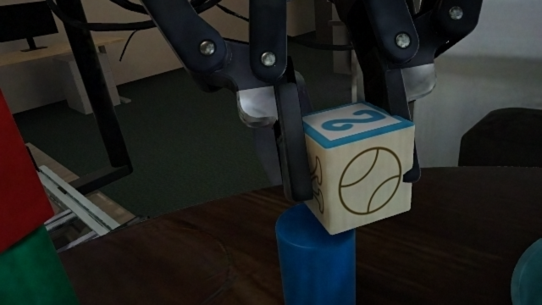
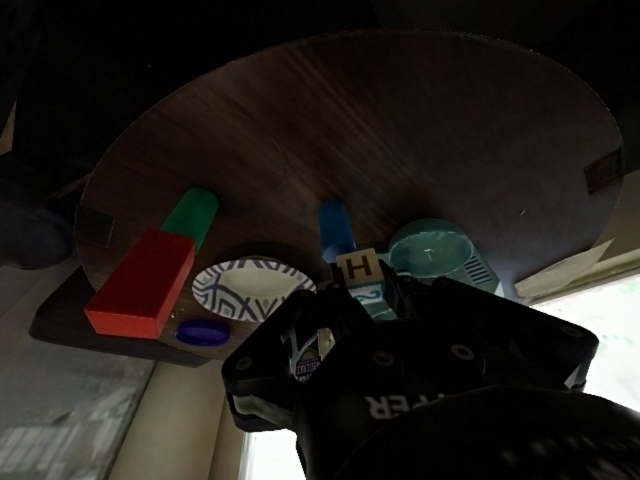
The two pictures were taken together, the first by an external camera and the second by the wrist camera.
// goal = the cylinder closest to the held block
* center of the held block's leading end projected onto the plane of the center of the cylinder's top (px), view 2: (354, 254)
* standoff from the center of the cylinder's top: 8 mm

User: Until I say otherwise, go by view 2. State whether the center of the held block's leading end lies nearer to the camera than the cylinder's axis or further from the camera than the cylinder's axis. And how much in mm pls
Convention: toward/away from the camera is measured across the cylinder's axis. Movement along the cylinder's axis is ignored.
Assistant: further, 5 mm

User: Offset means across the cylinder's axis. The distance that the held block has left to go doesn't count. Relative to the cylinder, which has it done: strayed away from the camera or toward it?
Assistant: away

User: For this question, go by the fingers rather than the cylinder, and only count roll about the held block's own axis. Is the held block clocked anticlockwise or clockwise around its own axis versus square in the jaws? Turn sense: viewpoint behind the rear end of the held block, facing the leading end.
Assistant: anticlockwise
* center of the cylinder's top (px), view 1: (314, 222)

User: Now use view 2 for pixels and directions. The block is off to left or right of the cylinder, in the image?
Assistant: Right

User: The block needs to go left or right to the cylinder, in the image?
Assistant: Left
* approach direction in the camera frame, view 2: [-0.07, -0.71, 0.70]
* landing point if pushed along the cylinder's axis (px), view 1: (350, 220)
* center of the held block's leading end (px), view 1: (349, 201)
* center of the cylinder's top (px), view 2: (339, 254)
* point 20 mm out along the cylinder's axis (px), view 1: (311, 175)
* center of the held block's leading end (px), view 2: (356, 262)

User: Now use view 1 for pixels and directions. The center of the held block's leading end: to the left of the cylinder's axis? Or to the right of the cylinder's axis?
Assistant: right
